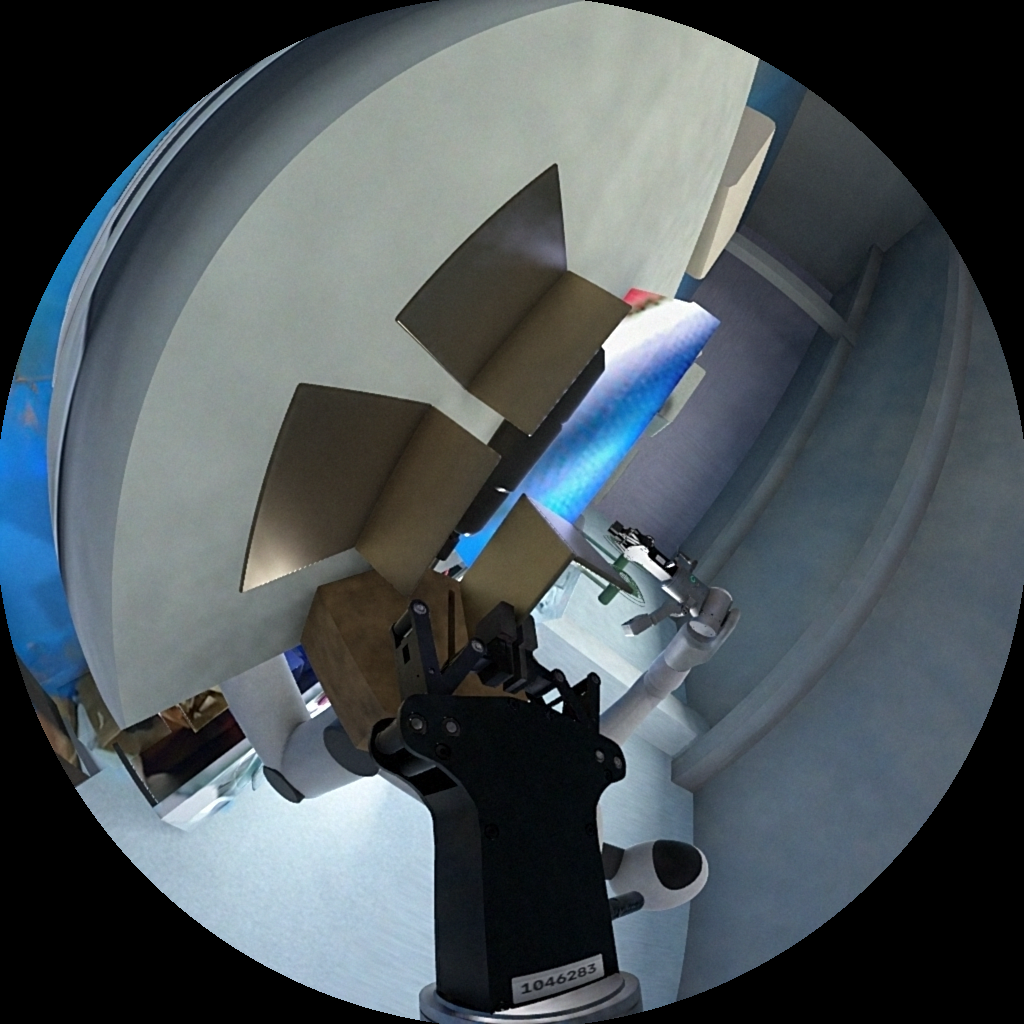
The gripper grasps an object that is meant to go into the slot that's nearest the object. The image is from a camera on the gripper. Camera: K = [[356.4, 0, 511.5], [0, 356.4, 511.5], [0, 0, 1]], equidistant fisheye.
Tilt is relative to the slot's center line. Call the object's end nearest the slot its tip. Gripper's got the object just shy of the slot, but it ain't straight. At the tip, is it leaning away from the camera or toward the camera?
Toward
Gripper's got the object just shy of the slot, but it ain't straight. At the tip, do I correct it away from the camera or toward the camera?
Away
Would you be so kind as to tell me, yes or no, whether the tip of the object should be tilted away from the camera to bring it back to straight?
Yes
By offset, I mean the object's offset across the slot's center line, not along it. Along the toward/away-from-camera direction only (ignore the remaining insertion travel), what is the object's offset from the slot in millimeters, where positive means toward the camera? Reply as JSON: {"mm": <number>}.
{"mm": -7}
